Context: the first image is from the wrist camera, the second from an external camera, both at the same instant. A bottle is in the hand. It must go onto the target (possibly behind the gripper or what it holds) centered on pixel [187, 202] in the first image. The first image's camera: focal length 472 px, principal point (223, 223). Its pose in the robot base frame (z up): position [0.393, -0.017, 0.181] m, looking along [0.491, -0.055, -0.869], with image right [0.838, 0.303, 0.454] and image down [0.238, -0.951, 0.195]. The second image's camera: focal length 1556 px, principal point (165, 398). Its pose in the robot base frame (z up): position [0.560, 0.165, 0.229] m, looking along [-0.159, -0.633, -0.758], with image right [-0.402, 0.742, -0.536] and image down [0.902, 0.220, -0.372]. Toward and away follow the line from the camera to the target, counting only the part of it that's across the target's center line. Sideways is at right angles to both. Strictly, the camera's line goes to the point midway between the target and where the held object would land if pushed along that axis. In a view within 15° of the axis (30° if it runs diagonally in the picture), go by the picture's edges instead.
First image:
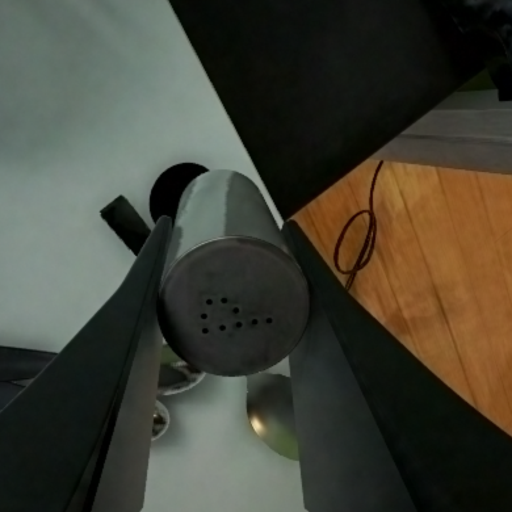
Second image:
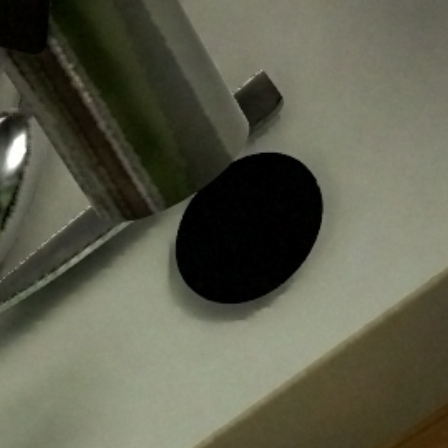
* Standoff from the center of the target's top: 27.6 mm
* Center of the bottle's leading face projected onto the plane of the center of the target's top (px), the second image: (246, 234)
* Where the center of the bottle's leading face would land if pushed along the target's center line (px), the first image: (192, 201)
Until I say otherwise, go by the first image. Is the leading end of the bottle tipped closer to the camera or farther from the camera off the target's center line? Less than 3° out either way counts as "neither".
Farther
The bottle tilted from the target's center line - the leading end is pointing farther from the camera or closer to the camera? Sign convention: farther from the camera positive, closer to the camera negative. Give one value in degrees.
22
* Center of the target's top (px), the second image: (245, 225)
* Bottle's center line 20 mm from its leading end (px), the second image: (115, 75)
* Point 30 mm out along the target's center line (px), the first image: (220, 215)
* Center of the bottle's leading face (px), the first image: (222, 212)
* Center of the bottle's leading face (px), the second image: (170, 165)
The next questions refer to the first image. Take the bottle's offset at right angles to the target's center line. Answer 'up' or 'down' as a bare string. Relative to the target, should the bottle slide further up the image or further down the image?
down
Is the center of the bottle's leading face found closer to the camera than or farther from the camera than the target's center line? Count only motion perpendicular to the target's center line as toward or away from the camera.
Farther
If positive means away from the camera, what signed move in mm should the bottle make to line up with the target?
-1.7 mm
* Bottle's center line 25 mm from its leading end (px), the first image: (224, 232)
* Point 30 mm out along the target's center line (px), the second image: (163, 150)
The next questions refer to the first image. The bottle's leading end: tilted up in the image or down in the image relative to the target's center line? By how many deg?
13° up
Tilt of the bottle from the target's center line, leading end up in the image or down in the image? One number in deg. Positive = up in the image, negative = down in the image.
13
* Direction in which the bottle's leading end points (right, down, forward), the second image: [0.48, 0.72, 0.50]
